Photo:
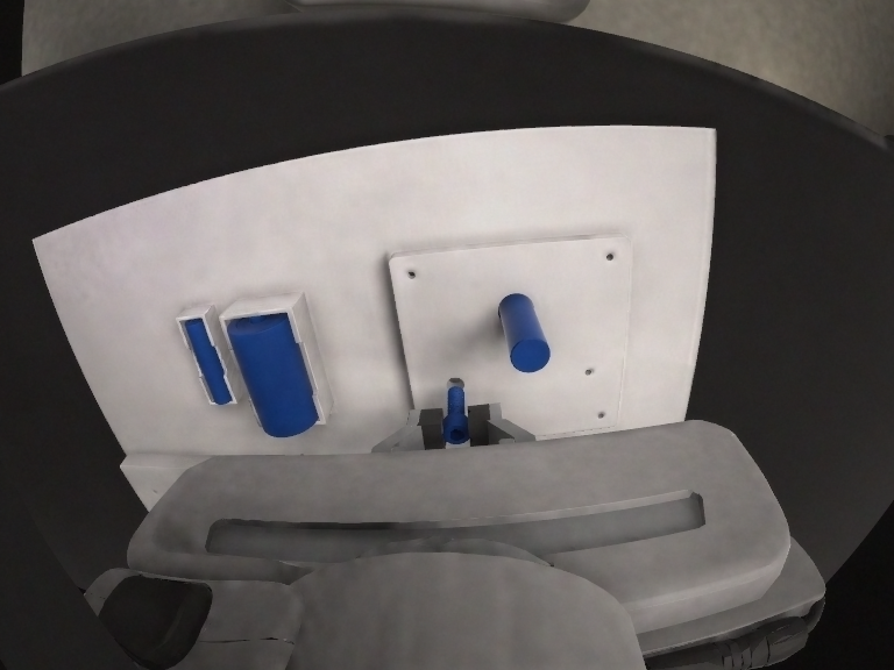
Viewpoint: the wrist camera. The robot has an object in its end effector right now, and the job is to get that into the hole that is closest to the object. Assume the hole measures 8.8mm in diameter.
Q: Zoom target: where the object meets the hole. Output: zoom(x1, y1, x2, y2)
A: zoom(390, 350, 510, 470)
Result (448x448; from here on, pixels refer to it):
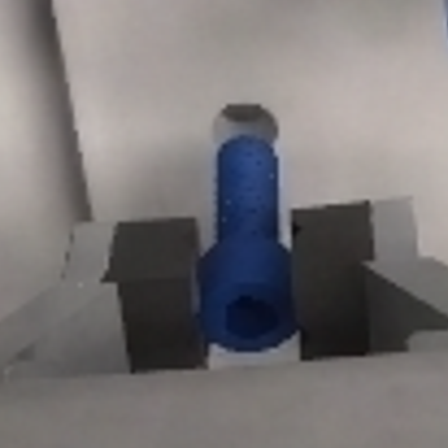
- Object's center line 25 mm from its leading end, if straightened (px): (248, 281)
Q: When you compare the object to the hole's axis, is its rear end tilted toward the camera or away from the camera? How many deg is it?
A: Away, 7.1°
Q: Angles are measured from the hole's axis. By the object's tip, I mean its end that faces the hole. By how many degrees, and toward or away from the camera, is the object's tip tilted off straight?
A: 7.1 degrees, toward the camera.
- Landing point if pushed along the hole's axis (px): (245, 109)
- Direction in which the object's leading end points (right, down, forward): [0.00, -0.57, 0.82]
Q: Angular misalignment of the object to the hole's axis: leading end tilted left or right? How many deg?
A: Left, 0.1°
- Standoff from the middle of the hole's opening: 0.011 m
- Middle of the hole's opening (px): (244, 131)
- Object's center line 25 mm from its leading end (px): (248, 301)
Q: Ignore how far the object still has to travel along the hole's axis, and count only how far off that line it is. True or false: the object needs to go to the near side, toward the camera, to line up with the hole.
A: False
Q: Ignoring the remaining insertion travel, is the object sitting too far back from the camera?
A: No.
